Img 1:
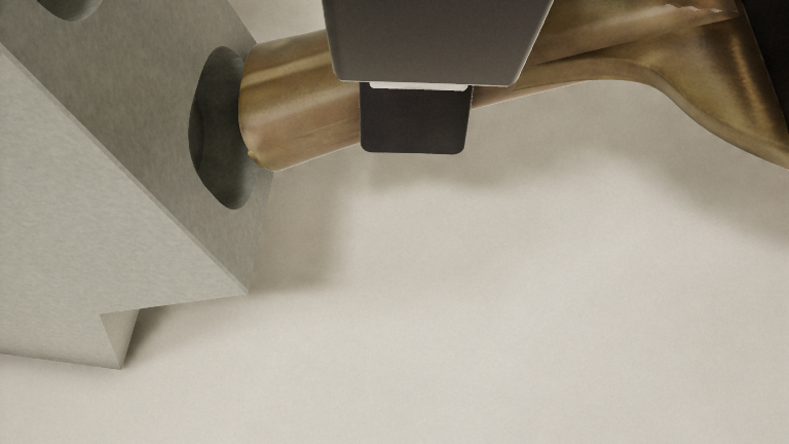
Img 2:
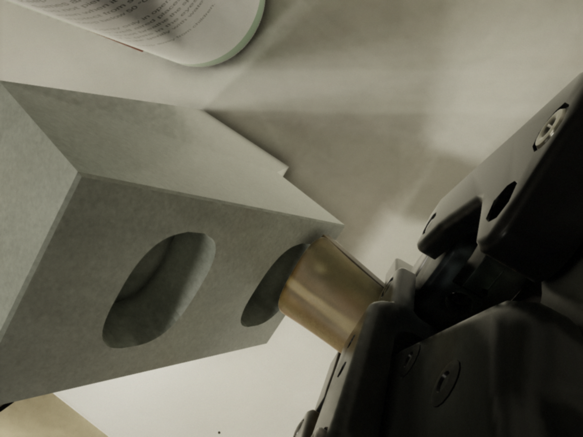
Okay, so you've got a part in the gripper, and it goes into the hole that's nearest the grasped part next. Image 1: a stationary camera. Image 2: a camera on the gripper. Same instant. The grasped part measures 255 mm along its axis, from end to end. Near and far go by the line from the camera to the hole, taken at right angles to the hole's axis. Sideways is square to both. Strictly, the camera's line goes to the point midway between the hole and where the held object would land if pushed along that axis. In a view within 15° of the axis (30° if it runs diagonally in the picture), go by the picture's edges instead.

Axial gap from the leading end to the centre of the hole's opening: 3.2 mm
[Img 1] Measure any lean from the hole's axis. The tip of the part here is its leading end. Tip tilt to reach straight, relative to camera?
3° away from the camera.
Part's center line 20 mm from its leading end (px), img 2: (345, 305)
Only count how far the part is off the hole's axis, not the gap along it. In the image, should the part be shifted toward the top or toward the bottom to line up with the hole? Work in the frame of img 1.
Toward the bottom
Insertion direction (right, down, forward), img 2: [-0.67, -0.56, 0.49]
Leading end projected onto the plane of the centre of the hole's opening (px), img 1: (248, 110)
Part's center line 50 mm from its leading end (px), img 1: (467, 50)
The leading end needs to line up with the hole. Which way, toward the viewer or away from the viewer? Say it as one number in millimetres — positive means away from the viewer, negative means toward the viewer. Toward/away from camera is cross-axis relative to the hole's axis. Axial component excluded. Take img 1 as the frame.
-9.6
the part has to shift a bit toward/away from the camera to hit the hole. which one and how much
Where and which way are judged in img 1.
toward, 9.6 mm
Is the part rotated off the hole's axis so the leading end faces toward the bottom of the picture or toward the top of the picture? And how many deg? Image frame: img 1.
Down, 3 deg
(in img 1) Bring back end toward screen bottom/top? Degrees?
Toward screen bottom, 3°
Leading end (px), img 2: (304, 272)
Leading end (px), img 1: (260, 108)
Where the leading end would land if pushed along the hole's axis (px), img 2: (298, 266)
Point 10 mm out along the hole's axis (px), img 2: (297, 304)
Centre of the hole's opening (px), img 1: (230, 126)
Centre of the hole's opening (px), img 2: (278, 286)
